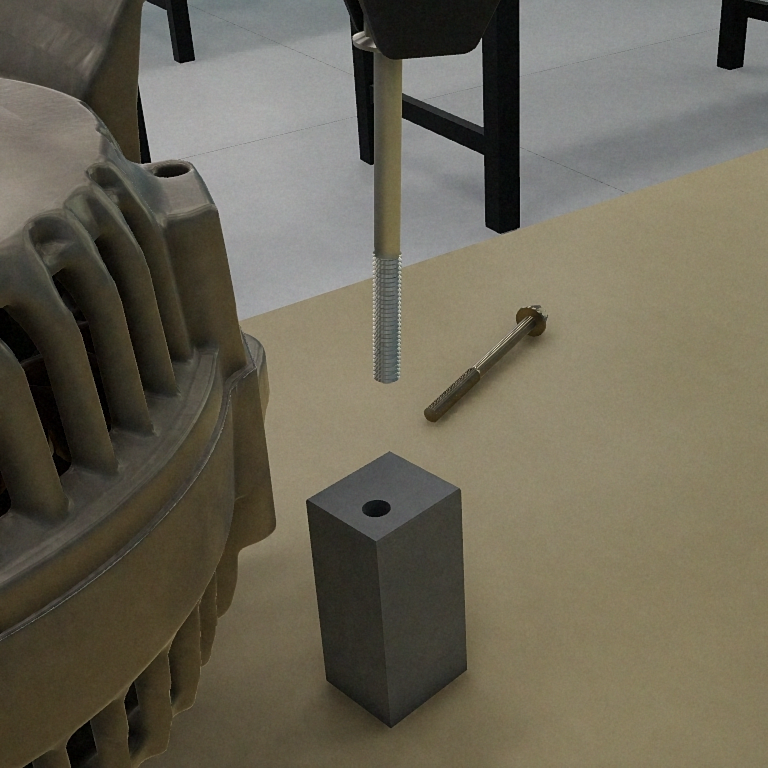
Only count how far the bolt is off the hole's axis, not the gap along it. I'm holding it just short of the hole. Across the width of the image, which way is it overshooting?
To the right.

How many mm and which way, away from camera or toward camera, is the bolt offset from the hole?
2.4 mm toward the camera.

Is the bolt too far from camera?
No

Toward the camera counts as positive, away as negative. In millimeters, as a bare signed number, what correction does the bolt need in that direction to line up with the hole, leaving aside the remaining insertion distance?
-2.4

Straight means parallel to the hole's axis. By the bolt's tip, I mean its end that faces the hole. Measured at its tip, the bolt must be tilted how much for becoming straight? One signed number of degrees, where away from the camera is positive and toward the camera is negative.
-2°

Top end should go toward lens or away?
away

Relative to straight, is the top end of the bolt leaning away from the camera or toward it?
It leans 2 degrees toward the camera.

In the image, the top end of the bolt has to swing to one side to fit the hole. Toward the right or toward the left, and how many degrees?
Toward the left, 4°
